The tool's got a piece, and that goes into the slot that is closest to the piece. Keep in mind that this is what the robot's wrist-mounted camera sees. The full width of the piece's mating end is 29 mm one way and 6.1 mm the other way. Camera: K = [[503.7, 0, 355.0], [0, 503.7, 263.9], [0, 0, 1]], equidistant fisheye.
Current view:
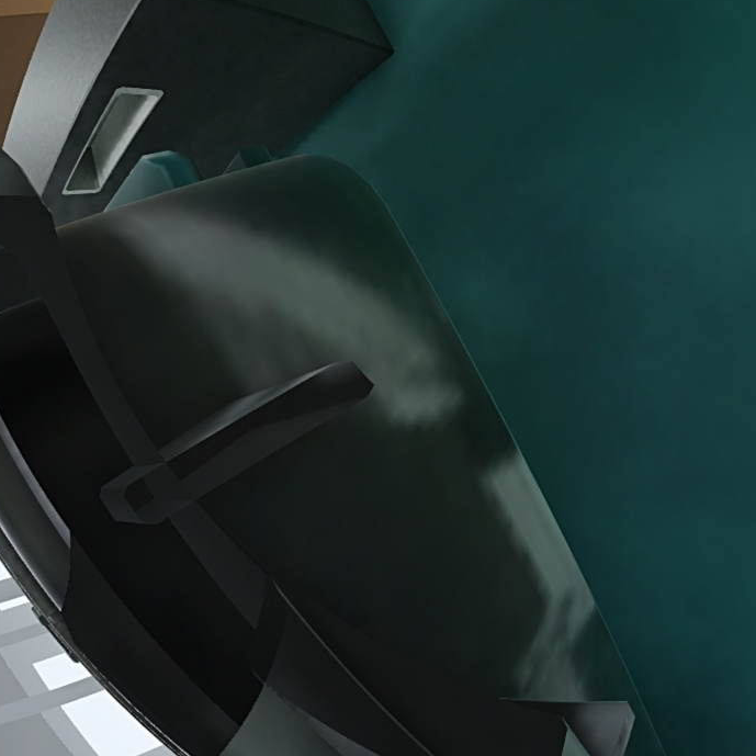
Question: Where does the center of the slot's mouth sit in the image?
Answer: (106, 147)
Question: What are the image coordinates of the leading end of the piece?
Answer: (129, 188)
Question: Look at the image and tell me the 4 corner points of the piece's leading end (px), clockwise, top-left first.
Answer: (143, 150), (176, 144), (119, 217), (91, 226)
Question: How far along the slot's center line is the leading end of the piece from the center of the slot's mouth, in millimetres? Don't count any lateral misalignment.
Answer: 13 mm
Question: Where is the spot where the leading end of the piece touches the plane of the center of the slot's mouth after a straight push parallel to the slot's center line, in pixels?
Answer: (114, 124)
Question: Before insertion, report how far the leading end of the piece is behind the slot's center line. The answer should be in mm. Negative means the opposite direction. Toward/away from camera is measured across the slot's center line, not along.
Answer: -7
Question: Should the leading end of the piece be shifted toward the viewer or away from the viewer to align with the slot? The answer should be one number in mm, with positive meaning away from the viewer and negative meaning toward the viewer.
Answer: 7
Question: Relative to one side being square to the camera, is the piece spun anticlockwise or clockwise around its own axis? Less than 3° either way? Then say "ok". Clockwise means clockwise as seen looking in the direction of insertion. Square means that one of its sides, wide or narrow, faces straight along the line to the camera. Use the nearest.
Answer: clockwise
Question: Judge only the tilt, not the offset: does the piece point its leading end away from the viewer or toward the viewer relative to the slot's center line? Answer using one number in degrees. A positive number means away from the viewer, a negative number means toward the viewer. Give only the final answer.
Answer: -6
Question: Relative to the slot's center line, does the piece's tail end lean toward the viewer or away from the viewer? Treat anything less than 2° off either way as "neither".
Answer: away
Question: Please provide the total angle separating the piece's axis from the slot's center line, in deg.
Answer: 12
